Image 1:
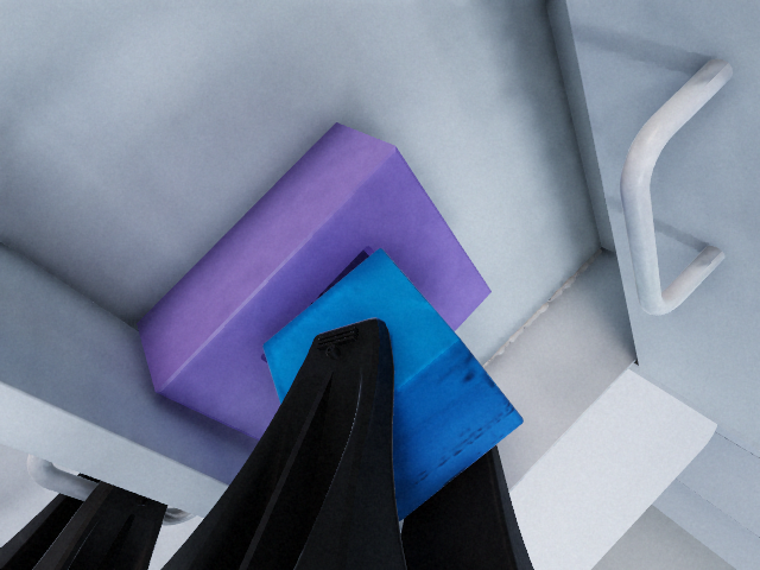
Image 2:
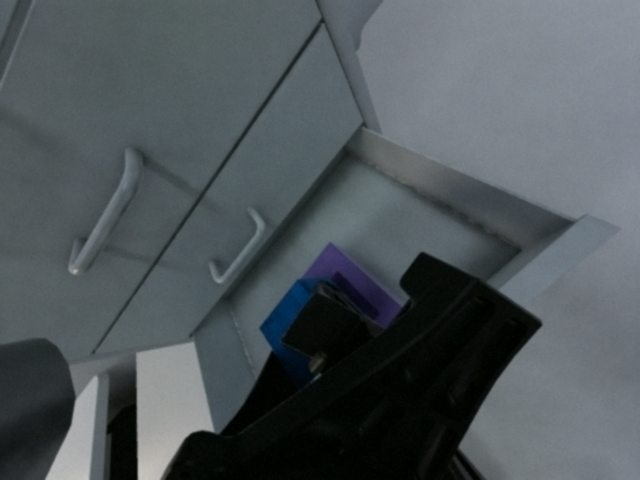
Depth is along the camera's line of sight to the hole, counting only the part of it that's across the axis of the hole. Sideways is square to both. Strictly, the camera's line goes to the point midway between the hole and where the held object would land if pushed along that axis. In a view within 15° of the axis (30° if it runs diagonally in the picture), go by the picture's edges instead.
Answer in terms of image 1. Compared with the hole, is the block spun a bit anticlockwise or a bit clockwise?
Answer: clockwise
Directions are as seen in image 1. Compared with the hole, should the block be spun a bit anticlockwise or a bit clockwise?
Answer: anticlockwise
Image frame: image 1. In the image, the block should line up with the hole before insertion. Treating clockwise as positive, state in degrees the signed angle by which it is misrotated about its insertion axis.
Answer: +2°
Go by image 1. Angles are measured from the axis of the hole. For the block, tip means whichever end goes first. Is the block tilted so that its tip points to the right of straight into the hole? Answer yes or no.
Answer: yes
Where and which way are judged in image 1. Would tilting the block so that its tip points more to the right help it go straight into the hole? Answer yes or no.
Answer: no
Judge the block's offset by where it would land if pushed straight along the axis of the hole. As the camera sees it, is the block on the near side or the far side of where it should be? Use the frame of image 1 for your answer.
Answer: the near side
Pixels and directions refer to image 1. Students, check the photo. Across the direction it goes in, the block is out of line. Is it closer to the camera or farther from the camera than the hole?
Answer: Closer
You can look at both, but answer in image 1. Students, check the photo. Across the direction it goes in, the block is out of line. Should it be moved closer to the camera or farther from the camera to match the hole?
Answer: Farther
